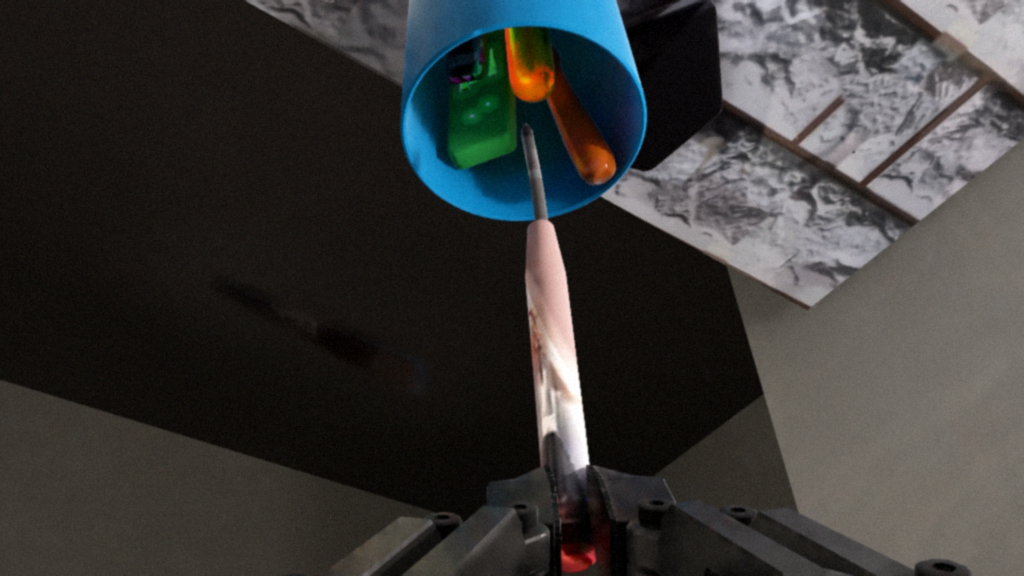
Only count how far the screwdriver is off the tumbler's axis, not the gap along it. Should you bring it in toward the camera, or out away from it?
Out away from it

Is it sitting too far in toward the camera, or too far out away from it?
Too far in toward the camera

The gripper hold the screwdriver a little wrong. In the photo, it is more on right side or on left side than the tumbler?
Right side
